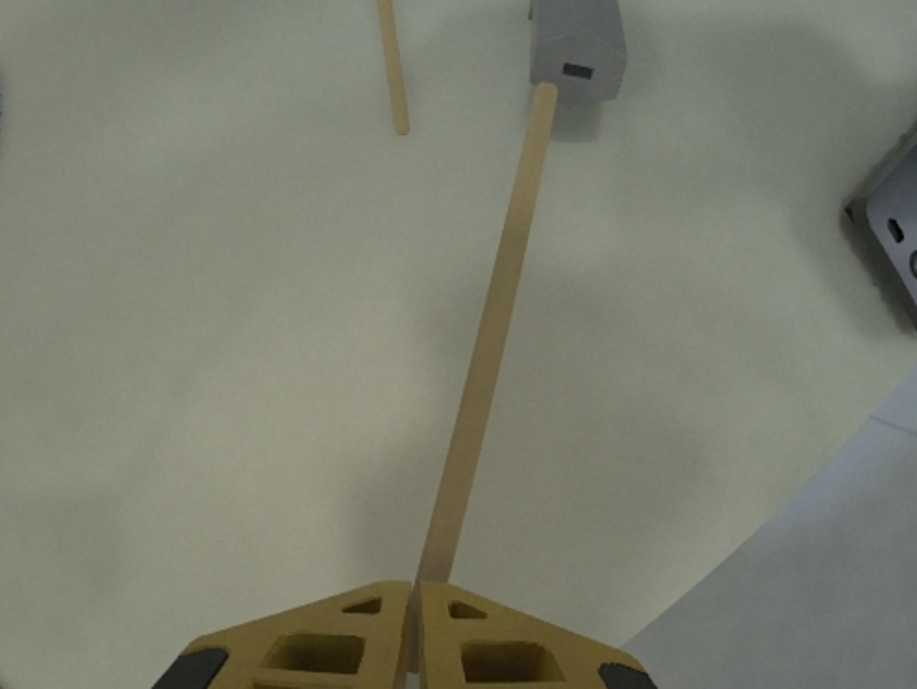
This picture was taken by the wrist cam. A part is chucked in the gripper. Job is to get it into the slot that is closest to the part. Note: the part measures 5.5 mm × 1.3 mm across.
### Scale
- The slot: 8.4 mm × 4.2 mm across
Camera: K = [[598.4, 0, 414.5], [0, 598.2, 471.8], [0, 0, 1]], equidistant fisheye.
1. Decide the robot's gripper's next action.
Swing the part's tail end 7° right and 2° to the near side, pivoting on its leading end. Shift the part 7.9 mm right and 6.3 mm to the far side. Then push it straight in.
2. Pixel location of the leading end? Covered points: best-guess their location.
[548, 84]
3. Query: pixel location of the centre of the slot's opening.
[577, 71]
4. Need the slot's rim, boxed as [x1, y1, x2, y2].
[561, 62, 594, 79]
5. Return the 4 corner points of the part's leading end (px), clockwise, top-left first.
[539, 81], [557, 85], [556, 88], [538, 84]
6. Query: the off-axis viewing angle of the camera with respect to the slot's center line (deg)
34
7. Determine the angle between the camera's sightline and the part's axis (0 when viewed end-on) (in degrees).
39
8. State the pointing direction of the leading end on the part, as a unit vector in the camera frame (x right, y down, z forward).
[0.25, -0.95, 0.21]
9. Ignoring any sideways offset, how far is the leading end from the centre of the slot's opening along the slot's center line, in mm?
16.3 mm
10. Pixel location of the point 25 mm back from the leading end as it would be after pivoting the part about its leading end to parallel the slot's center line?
[546, 146]
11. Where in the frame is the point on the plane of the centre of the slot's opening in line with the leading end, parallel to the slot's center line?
[548, 52]
